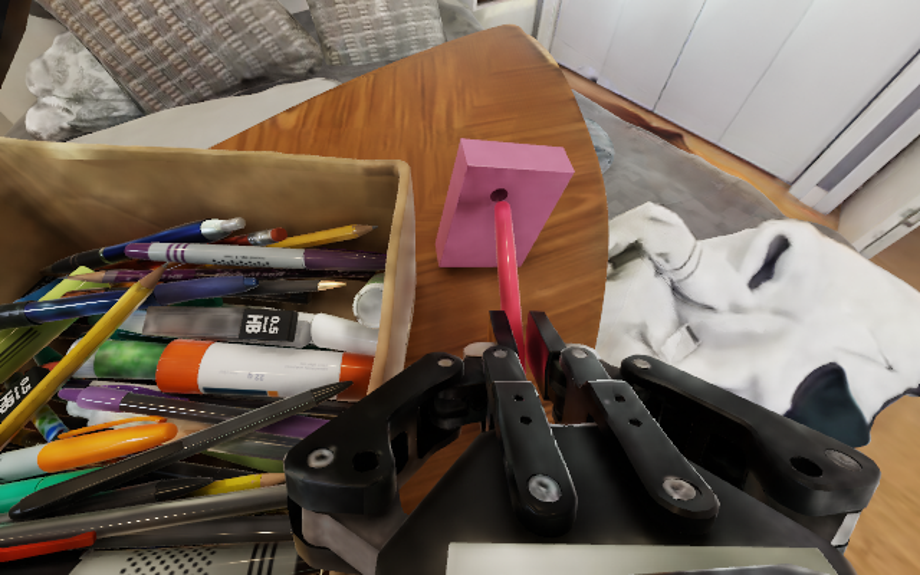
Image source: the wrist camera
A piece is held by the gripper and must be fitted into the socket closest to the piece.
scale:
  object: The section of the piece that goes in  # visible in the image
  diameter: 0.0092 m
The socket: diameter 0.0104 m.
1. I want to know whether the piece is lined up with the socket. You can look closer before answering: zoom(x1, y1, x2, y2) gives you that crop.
zoom(440, 130, 590, 280)
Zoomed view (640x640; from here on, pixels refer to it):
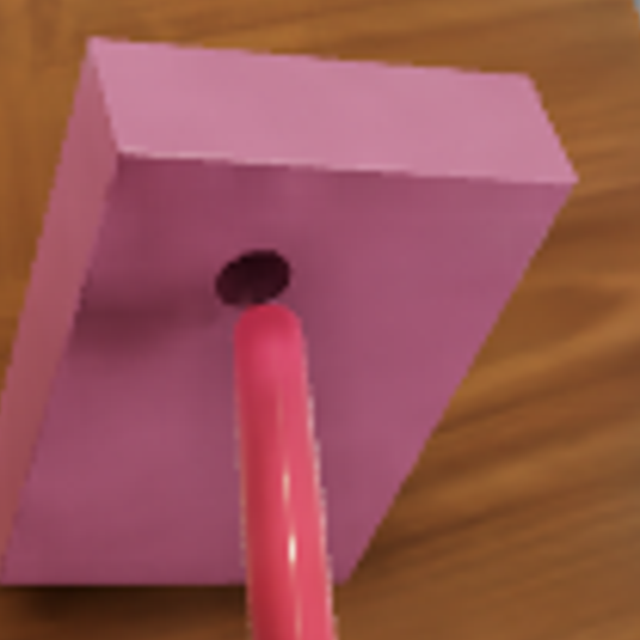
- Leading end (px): (266, 319)
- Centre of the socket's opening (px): (253, 280)
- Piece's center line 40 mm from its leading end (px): (286, 569)
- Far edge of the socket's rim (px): (261, 305)
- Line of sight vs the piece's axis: 47 degrees
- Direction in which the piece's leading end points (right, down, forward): [0.00, -0.85, 0.52]
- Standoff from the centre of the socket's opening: 7.2 mm
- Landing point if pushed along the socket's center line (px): (254, 280)

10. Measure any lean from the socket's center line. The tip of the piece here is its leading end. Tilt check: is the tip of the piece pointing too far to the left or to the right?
right

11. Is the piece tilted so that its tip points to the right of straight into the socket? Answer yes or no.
yes
